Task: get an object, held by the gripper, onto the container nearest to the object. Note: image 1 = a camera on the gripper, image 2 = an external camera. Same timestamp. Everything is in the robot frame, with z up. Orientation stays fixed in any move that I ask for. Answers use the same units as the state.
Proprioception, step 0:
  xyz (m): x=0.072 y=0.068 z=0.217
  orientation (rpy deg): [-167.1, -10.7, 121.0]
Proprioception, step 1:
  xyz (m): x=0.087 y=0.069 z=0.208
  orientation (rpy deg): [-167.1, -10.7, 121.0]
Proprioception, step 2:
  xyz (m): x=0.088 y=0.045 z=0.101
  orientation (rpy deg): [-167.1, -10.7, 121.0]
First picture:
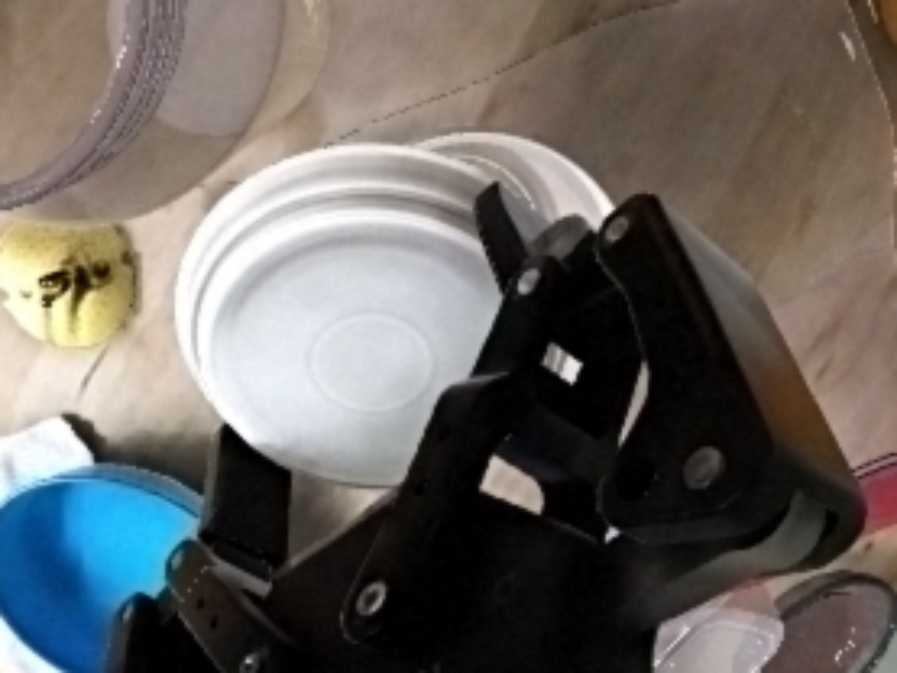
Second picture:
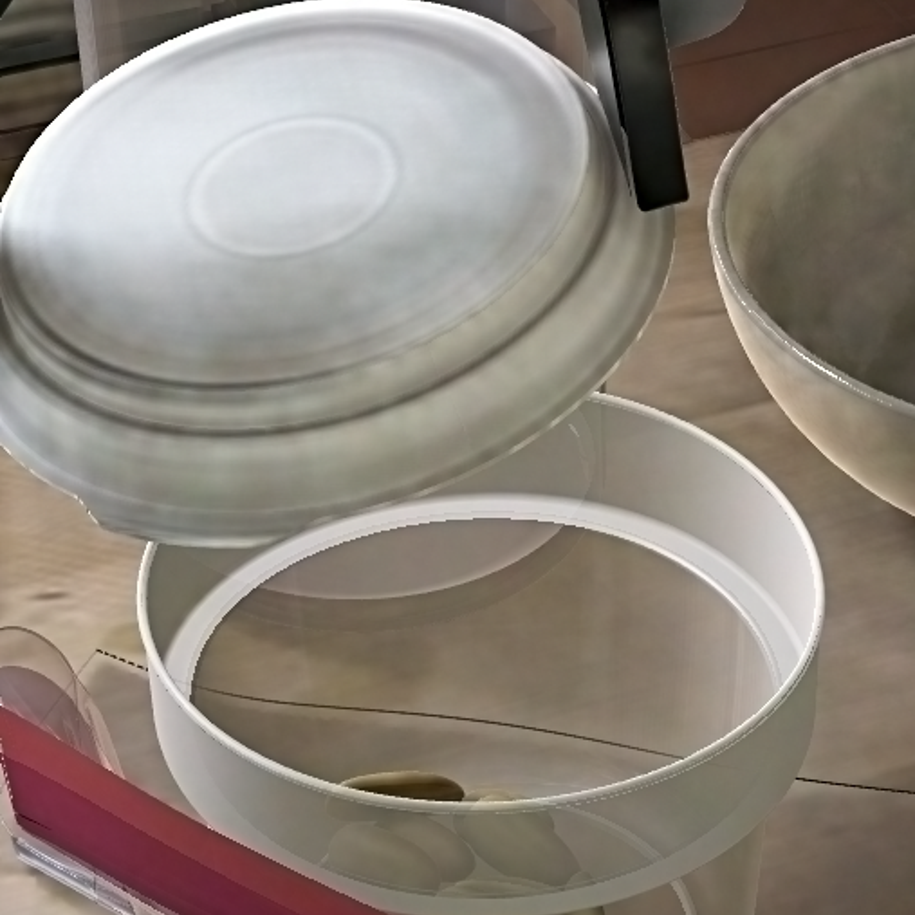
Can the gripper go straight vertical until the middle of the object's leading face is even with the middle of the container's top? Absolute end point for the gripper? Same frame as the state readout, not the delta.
x=0.088 y=0.045 z=0.065
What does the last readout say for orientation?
[-167.1, -10.7, 121.0]
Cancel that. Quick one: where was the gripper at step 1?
x=0.087 y=0.069 z=0.208
